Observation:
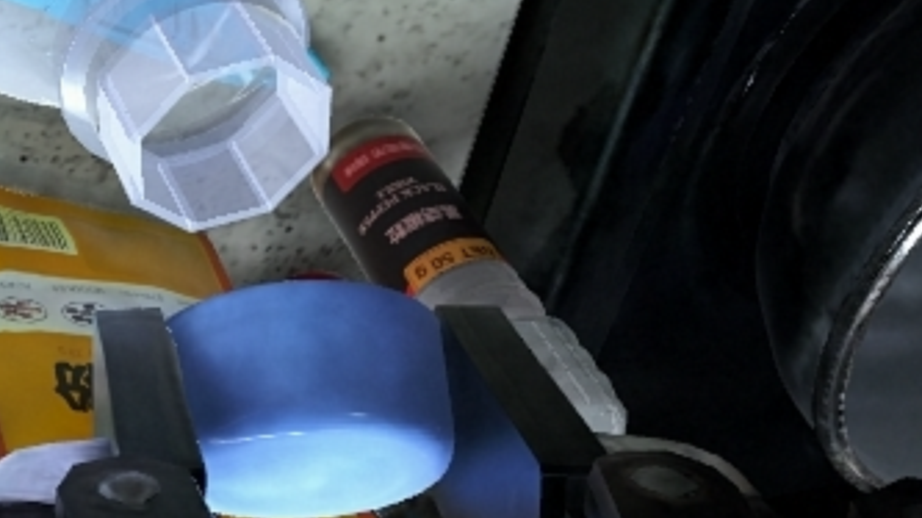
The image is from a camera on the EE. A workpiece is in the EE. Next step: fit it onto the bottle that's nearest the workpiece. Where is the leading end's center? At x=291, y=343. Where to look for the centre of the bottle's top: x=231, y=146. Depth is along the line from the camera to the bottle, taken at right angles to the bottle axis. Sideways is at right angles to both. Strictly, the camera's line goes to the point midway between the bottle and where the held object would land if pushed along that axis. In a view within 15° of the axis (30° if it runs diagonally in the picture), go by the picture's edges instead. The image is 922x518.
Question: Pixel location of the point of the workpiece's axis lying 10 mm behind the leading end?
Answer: x=301, y=429
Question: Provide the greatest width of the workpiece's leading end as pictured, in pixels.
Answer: 294
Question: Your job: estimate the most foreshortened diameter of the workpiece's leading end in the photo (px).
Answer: 118
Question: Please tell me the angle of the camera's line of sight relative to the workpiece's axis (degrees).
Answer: 66
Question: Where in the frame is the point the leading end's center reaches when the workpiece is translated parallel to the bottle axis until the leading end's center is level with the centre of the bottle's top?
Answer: x=217, y=208
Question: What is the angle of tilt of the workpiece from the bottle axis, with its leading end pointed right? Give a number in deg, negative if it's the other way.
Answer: 21
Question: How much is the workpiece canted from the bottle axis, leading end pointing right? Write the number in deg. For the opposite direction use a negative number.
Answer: 21
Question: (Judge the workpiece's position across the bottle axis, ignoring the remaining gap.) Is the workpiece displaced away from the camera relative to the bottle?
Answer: Yes
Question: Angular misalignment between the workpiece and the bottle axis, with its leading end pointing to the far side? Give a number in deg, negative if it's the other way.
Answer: -11
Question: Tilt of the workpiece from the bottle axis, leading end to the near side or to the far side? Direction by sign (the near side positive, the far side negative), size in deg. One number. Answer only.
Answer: 11
